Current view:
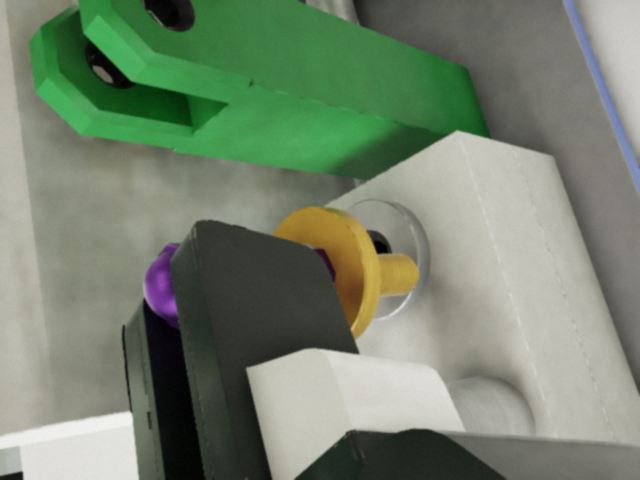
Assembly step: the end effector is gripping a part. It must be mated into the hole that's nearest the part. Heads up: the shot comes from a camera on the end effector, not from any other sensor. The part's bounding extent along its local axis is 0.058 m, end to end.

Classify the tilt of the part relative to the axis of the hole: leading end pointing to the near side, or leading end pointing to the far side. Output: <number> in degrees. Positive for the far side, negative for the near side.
1
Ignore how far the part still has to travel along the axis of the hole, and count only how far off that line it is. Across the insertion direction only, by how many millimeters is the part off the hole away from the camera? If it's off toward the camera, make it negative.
-13 mm
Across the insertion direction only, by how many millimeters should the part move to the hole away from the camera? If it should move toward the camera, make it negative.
+13 mm
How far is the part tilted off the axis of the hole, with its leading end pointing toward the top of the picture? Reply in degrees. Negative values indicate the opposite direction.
1
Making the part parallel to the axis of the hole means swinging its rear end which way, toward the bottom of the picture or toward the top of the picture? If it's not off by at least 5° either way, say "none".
none
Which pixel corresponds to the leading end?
[409, 273]
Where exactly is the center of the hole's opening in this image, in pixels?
[369, 259]
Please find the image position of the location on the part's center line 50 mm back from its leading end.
[201, 284]
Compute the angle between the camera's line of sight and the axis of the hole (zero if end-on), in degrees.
40°
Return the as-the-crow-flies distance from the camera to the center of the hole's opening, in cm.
14.3 cm
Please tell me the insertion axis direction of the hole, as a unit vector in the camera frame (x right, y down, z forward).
[0.70, 0.03, 0.71]
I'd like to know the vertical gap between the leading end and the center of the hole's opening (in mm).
3 mm
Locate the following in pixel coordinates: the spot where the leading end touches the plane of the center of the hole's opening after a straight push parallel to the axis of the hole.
[419, 273]
